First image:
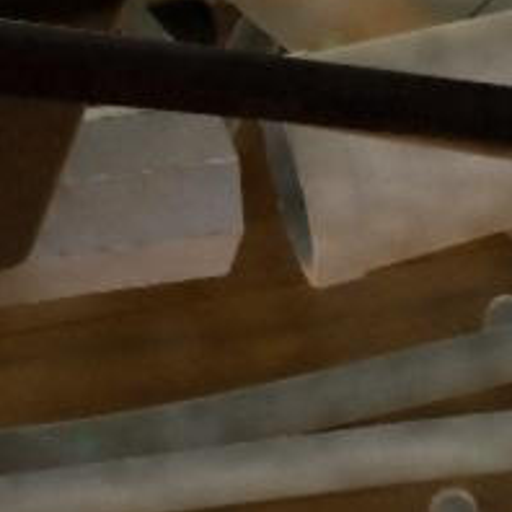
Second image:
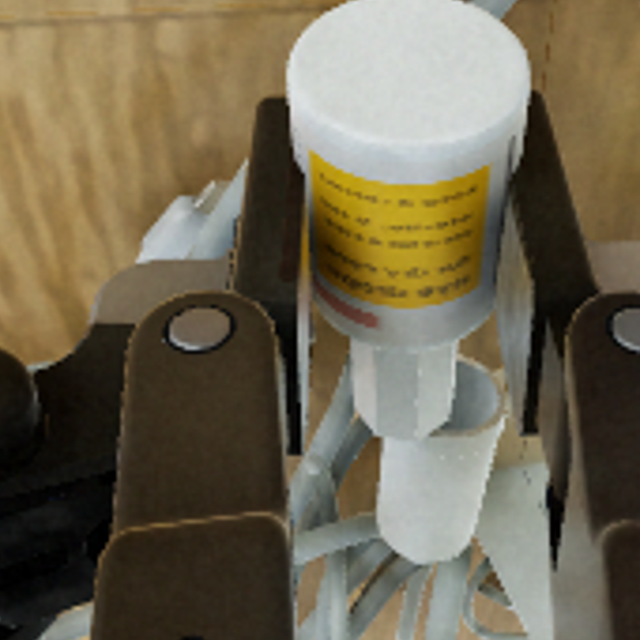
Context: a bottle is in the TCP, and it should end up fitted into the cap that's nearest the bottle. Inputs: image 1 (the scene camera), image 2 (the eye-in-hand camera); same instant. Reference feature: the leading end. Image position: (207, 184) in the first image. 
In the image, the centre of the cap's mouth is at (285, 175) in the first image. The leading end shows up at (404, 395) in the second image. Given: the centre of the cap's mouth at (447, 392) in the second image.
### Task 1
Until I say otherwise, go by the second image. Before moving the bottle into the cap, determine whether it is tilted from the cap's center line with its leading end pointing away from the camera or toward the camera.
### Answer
away

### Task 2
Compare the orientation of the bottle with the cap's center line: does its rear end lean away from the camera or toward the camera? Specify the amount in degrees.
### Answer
16° toward

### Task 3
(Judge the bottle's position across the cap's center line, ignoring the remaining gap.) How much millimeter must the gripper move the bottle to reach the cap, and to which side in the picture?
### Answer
6.4 mm to the right

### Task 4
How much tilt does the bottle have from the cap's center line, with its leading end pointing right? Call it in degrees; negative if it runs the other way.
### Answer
3

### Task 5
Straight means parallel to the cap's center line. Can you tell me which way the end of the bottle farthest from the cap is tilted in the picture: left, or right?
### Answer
Left

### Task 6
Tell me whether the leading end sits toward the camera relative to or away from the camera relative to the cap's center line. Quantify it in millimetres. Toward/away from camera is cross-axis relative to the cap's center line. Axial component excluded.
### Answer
10.7 mm toward

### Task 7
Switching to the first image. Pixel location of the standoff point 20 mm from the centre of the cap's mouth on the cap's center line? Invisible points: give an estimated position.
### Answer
(52, 235)

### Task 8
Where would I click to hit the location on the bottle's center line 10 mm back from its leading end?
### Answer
(92, 200)

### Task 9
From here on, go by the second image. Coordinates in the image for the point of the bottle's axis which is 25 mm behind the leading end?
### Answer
(405, 292)

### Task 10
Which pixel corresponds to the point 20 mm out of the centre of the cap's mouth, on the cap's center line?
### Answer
(463, 292)

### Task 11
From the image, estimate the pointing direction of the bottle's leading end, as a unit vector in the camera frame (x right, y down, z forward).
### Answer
[-0.02, 0.73, 0.68]

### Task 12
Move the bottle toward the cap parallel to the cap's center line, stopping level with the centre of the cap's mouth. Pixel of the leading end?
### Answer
(398, 435)

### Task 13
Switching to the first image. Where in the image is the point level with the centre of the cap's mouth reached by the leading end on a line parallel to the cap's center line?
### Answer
(301, 160)

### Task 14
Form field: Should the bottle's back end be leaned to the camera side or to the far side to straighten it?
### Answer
The back end should be leaned 15° to the far side.

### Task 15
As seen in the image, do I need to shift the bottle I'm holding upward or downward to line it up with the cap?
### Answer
downward

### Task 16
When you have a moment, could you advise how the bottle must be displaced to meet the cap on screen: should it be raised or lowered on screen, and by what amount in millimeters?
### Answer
Lowered, 0.9 mm
